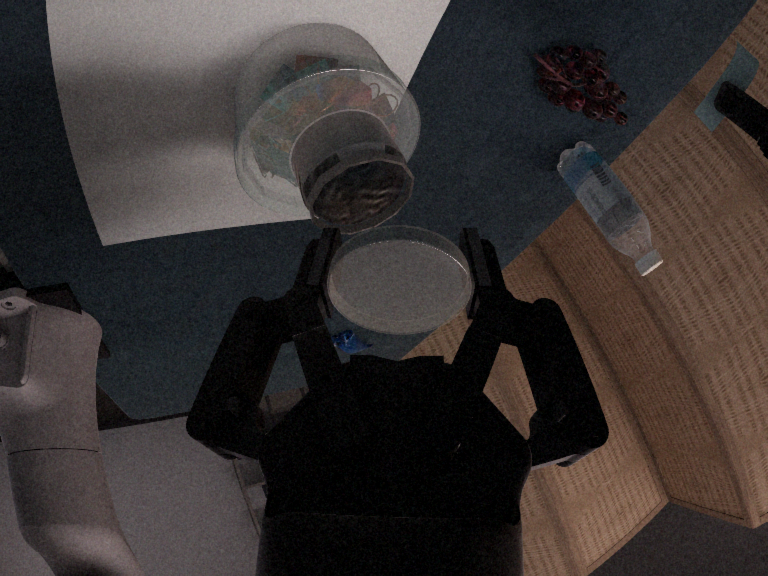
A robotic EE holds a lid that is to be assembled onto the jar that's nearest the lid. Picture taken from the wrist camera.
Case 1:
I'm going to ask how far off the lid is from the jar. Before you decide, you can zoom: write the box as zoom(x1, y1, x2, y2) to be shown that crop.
zoom(270, 110, 580, 420)
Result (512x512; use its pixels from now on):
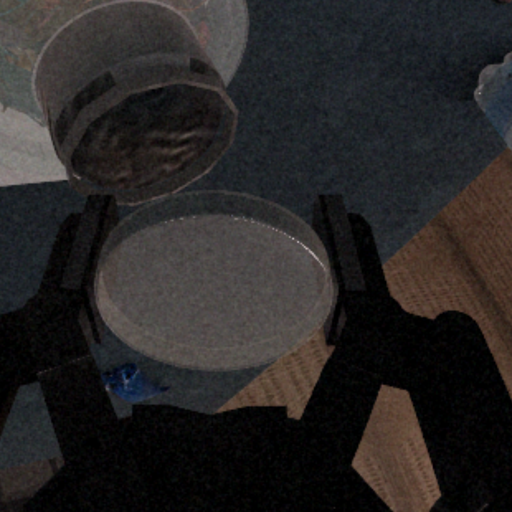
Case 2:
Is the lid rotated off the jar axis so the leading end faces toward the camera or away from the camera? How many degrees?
away, 22°
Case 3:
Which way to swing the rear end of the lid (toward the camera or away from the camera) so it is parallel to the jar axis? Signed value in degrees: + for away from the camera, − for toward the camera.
22
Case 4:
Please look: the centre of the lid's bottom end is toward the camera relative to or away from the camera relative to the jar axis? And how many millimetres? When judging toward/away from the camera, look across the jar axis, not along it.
away, 2.2 mm
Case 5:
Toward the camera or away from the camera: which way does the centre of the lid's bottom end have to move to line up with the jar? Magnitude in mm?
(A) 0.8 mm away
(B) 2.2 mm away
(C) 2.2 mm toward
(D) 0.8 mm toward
C
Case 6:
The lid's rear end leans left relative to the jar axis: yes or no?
yes
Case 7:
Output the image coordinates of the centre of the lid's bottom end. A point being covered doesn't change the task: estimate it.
(213, 281)
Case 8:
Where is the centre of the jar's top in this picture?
(154, 148)
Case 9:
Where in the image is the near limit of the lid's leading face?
(190, 191)
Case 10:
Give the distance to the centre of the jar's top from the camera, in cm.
17.1 cm
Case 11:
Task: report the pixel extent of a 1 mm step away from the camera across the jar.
2.1
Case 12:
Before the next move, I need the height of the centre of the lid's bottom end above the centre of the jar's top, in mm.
43.6 mm
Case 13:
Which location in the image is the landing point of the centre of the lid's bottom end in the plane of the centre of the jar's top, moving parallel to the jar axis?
(154, 153)
